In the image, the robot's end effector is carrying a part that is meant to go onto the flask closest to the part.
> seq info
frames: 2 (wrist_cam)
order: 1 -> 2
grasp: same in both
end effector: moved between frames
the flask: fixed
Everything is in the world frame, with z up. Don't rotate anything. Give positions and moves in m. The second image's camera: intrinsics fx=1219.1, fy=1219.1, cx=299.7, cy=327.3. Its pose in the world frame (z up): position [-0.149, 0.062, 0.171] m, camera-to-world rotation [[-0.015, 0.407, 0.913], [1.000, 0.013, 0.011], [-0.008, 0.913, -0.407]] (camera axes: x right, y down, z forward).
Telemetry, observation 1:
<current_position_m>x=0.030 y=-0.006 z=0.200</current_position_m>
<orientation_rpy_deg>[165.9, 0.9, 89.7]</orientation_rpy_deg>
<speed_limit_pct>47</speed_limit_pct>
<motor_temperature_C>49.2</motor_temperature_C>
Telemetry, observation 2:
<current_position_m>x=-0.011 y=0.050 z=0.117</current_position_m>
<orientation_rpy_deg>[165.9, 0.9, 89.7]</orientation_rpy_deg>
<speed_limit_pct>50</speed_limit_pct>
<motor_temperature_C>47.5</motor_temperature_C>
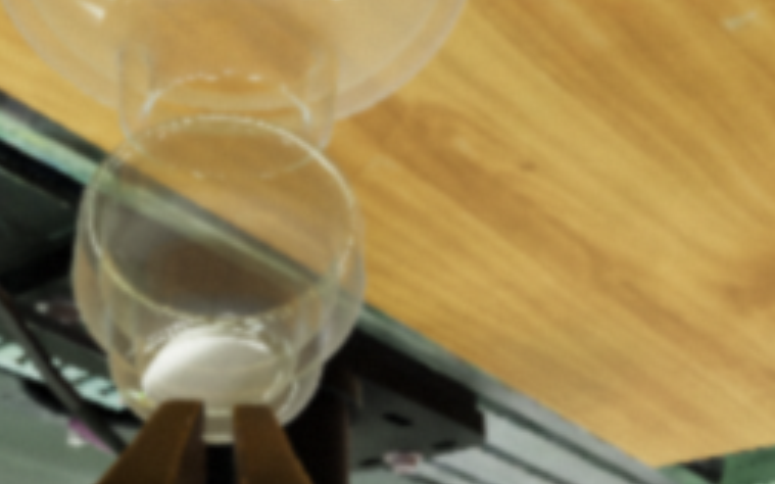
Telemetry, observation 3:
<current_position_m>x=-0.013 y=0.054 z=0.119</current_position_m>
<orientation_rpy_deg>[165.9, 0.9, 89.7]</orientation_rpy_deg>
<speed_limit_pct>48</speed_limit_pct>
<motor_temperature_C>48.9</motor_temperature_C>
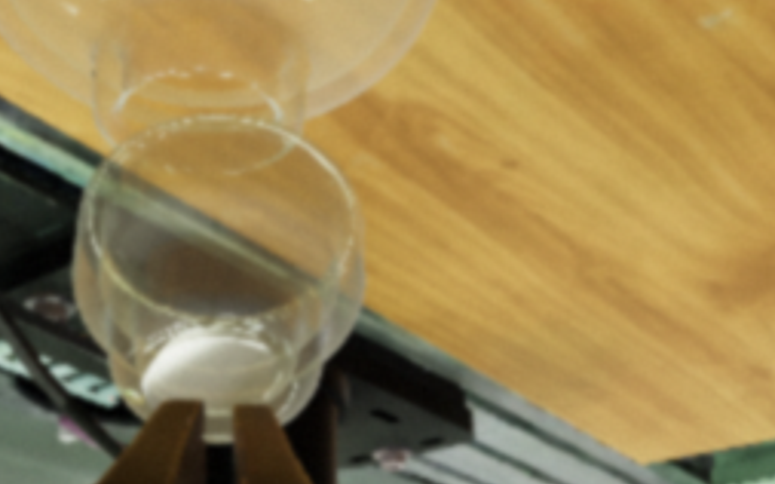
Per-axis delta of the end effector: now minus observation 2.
x=-0.002 y=0.004 z=0.002
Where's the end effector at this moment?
x=-0.013 y=0.054 z=0.119
